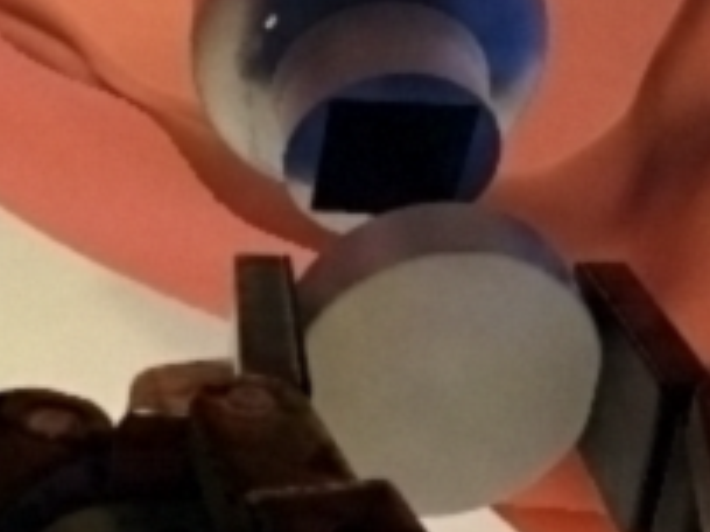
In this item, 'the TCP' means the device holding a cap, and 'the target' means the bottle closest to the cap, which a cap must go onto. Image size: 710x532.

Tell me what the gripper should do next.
Tilt the cap's tail end 3° left and 18° farther from the camera, pivoting on its leading end. Shift the cap 6.5 mm closer to the camera. Then guide it straight on.

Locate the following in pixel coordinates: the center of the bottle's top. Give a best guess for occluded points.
(393, 160)

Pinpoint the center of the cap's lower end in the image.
(430, 341)

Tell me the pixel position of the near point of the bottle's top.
(375, 75)

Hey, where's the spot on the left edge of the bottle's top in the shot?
(285, 183)

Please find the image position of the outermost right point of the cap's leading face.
(578, 304)

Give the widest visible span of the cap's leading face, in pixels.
307

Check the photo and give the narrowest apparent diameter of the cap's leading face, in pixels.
254

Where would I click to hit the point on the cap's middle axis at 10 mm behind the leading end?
(443, 384)

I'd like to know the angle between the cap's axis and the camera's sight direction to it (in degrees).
33

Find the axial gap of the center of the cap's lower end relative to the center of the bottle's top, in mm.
27.7

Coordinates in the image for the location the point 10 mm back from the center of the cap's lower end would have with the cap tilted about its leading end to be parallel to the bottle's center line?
(442, 402)

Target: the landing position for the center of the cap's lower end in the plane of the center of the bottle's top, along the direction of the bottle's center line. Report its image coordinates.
(402, 193)
